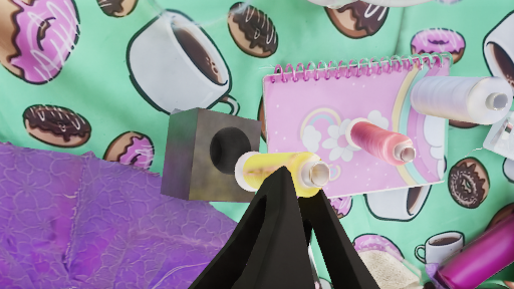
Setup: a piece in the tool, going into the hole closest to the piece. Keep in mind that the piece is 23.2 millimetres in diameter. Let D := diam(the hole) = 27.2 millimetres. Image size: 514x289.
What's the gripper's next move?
Tilt the piece's rear end 10° away from the camera, pivoting on its leading end. Move the piece 11.5 mm up in the image and 12.6 mm toward the camera. Then guide it straight in.
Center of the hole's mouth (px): (231, 150)
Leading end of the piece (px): (252, 171)
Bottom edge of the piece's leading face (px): (252, 191)
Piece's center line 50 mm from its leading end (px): (301, 173)
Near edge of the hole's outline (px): (209, 149)
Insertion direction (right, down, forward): [-0.59, 0.03, 0.81]
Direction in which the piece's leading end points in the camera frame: [-0.44, 0.05, 0.90]
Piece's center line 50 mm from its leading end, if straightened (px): (317, 174)
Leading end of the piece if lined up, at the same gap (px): (234, 150)
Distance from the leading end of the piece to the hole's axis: 17.1 mm
